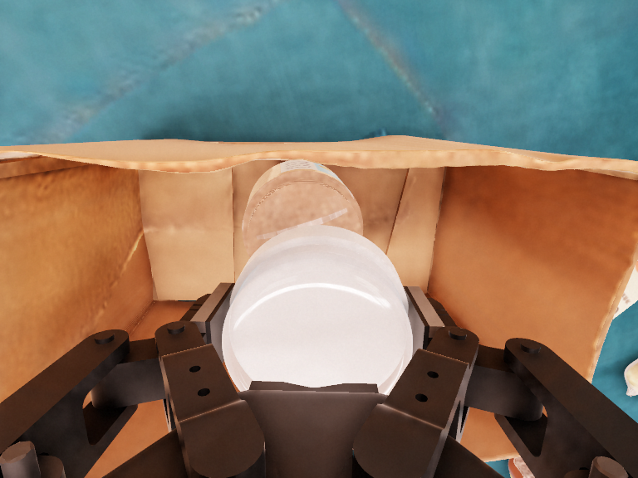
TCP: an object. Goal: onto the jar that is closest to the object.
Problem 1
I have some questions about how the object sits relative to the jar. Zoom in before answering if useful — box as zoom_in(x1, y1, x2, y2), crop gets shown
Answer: zoom_in(190, 130, 450, 390)
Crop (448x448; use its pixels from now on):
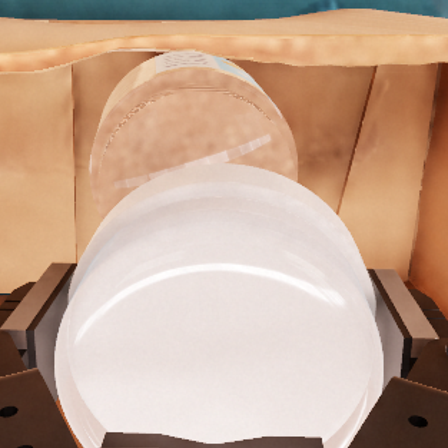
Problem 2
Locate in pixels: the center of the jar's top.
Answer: x=199, y=190
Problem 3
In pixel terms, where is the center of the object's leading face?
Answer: x=222, y=299
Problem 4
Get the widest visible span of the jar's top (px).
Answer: 198
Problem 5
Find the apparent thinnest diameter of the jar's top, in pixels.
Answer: 184
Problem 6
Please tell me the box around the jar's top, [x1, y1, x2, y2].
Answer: [98, 93, 295, 278]
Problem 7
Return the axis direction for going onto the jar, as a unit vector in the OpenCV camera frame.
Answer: [-0.11, -0.35, 0.93]
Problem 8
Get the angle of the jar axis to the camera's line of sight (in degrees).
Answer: 21
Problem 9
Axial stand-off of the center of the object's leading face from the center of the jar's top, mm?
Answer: 44 mm
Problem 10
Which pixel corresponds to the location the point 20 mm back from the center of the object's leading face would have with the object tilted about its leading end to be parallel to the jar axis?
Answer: x=232, y=346
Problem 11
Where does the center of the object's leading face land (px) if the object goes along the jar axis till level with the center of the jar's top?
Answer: x=207, y=227
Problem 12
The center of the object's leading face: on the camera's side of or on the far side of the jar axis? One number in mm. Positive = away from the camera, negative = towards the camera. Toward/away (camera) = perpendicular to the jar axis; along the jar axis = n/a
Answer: 13
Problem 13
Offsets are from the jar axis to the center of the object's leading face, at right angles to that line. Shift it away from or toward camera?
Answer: Toward
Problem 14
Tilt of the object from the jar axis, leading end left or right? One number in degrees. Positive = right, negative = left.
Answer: 8
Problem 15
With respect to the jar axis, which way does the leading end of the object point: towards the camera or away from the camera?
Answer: away
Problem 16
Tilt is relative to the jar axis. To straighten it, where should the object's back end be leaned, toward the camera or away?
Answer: It should be leaned away from the camera.
